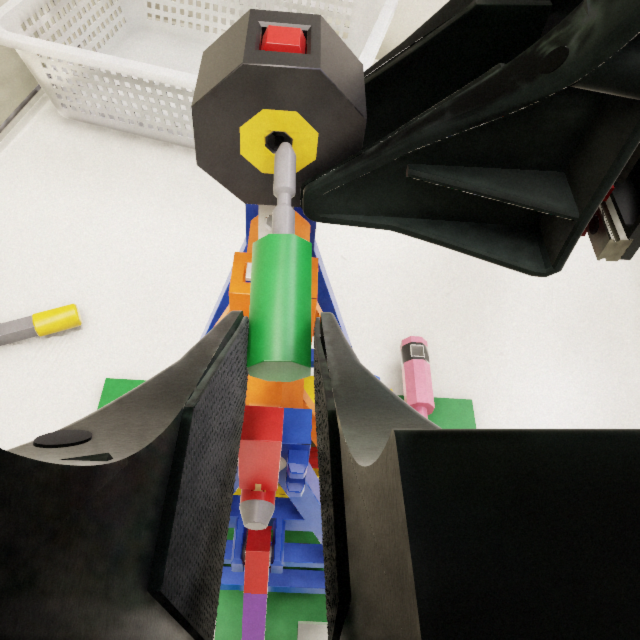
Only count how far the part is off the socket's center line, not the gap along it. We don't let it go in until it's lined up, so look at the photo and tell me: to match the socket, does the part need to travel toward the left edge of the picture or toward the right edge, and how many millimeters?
Toward the left edge, 1.9 mm
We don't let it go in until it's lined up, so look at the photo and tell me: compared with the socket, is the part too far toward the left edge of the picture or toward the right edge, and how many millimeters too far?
Toward the right edge, 1.9 mm
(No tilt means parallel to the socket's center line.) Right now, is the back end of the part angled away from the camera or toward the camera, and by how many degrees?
Away from the camera, 13 degrees
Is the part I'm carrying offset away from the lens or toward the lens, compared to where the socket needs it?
It's offset toward the lens.
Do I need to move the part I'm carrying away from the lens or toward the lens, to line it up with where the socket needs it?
I need to move it away from the lens.
